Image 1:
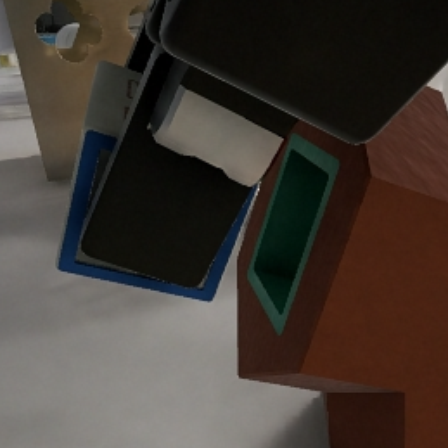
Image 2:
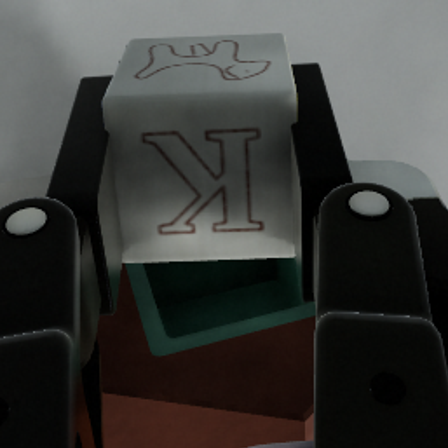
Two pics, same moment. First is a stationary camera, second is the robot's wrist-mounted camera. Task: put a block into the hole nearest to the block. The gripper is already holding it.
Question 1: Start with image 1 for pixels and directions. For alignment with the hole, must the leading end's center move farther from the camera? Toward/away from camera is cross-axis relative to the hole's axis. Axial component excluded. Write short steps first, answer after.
Image 1: leading end at [231, 205], hole at [286, 227]
Image 2: leading end at [212, 214], hole at [228, 266]
Let g be the gap along the axis, d the offset away from image 1's camera, and s the offset downward in image 1
s ≈ -1.3 mm
In image 1 it looks 12.1 mm out along the axis: 0.95 g + 0.3 d = 12.1
In image 2 it looks -2.4 mm across the axis (right is positive): 0.9 d - 0.44 s = -2.4
Solving: g = 13.8 mm, d = -3.3 mm
So: Yes
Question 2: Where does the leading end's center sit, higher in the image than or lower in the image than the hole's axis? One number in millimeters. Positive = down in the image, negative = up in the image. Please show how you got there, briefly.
Leading end at [231, 205], hole at [286, 227]
Gap along the axis ≈ 13.7 mm
Pushed straight in, it lands at [292, 222]
Its miss has a component of 6.0 px up in the image
Scale that way ≈ 4.6 px/mm
Offset = 6.0 / 4.6 = 1.3 mm
So: -1.3
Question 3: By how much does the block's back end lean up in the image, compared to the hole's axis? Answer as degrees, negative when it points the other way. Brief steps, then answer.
Leading end at [231, 205]
30 mm back along its center line: [77, 162]
If it were straight, that would be at [77, 161]
The difference has a component of 1.4 px down in the image
At about 5.39 px/mm, that's 1.4 / 5.39 = 0.3 mm
Its back end leans asin(0.3 / 30) = 1° that way, so its leading end points up in the image
So: -1
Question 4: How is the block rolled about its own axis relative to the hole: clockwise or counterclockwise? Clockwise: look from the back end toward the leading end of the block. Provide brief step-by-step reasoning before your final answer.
Across its leading end, its midline runs from [210, 262] to [255, 140]
Matched to the hole, that would run from [212, 272] to [252, 133]
So it's rolled about 18° clockwise
So: Clockwise
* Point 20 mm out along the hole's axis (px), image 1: [197, 202]
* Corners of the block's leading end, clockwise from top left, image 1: [248, 108], [264, 179], [213, 306], [207, 224]
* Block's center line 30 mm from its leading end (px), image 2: [202, 62]
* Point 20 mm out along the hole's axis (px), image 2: [222, 176]
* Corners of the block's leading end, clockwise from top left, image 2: [141, 176], [288, 171], [300, 260], [118, 267]
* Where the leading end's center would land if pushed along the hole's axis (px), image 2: [216, 276]
